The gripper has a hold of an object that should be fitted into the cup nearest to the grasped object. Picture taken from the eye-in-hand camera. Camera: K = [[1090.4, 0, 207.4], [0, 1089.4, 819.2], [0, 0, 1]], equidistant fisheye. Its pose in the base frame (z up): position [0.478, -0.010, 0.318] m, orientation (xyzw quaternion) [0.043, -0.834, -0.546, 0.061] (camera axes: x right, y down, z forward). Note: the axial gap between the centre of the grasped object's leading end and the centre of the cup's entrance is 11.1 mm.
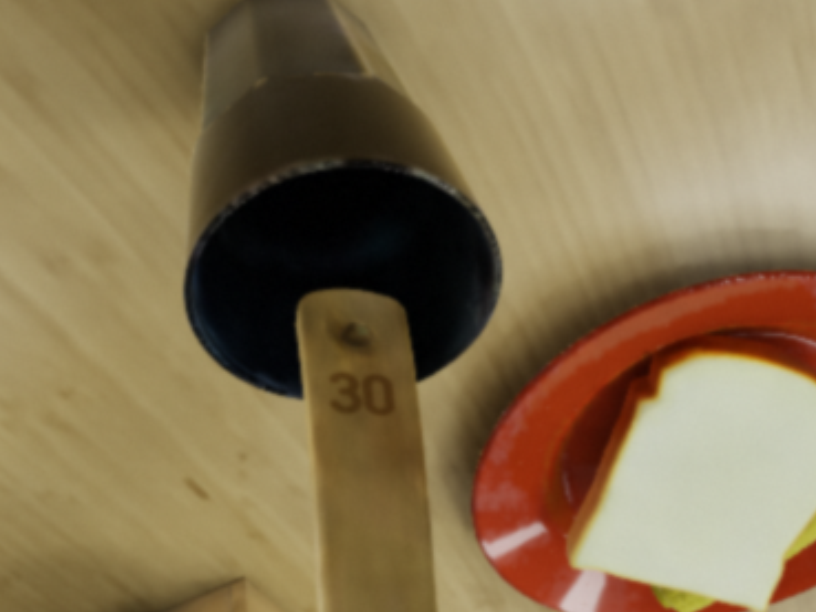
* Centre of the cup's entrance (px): (345, 292)
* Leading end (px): (347, 299)
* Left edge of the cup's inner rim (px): (196, 323)
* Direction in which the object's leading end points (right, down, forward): [0.01, -0.94, 0.33]
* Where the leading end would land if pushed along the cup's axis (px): (340, 270)
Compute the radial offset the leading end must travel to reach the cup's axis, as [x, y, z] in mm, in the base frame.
[-2.7, 6.5, 0.0]
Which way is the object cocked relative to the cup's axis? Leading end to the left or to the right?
Right
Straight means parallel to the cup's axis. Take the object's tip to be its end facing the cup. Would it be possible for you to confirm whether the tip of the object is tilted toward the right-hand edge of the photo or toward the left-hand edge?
It is tilted toward the right-hand edge.
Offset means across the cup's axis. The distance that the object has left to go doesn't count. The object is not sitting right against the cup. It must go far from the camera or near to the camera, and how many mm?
Far from the camera, by 7.0 mm.
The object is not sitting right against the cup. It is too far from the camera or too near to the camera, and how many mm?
Too near to the camera, by 7.0 mm.
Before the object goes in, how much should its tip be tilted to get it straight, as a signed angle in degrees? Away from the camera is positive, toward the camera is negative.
+3°
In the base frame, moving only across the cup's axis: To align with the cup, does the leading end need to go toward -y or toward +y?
+y
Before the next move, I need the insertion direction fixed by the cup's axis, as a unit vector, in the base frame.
[0.00, 0.00, -1.00]
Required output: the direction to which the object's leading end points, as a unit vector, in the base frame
[-0.05, -0.08, -1.00]
